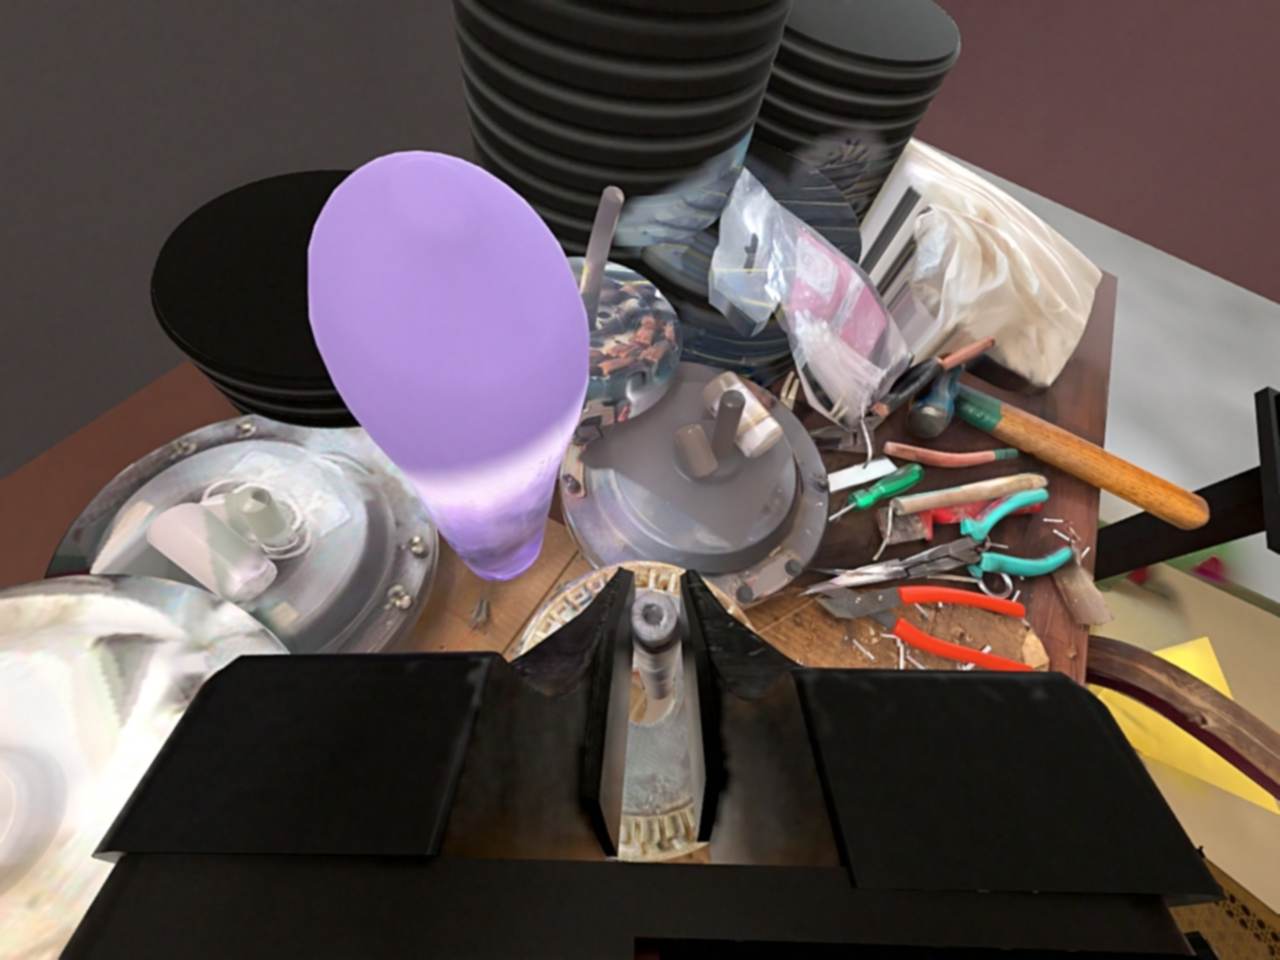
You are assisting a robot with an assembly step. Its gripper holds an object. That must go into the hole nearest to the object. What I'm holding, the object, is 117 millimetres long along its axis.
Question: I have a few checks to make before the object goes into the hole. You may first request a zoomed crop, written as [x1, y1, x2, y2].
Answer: [590, 610, 740, 760]
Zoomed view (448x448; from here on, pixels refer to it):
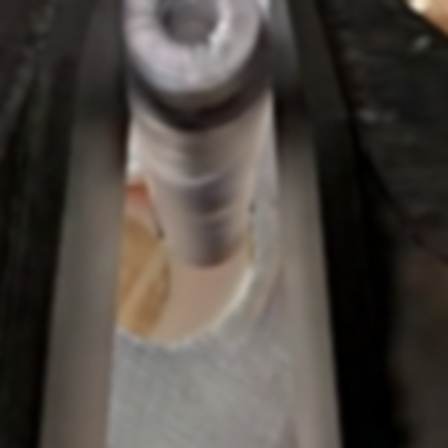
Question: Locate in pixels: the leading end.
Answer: (202, 219)
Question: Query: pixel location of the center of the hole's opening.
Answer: (168, 244)
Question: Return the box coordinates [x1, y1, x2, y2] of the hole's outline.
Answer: [80, 152, 254, 342]
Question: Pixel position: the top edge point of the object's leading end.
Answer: (202, 172)
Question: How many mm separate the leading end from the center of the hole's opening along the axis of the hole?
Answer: Can't tell exactly from nearly end-on: about 0 to 17 mm. A side view would help.
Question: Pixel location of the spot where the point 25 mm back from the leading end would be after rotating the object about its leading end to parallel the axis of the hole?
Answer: (233, 202)
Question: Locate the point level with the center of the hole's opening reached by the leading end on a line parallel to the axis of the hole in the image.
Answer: (198, 222)
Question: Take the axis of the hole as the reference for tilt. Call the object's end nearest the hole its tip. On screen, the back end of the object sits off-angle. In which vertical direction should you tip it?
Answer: Down
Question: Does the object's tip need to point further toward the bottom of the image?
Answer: No
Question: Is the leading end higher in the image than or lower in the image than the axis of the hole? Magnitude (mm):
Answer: 3.3 mm higher
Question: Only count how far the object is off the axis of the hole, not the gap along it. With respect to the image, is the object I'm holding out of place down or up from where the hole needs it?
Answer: up
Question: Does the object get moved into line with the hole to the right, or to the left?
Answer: left
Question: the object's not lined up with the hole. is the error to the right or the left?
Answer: to the right
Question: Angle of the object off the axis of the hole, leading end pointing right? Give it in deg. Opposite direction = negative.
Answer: 10
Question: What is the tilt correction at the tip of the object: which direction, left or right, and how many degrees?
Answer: Left, 10°
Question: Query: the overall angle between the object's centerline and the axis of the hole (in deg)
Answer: 11
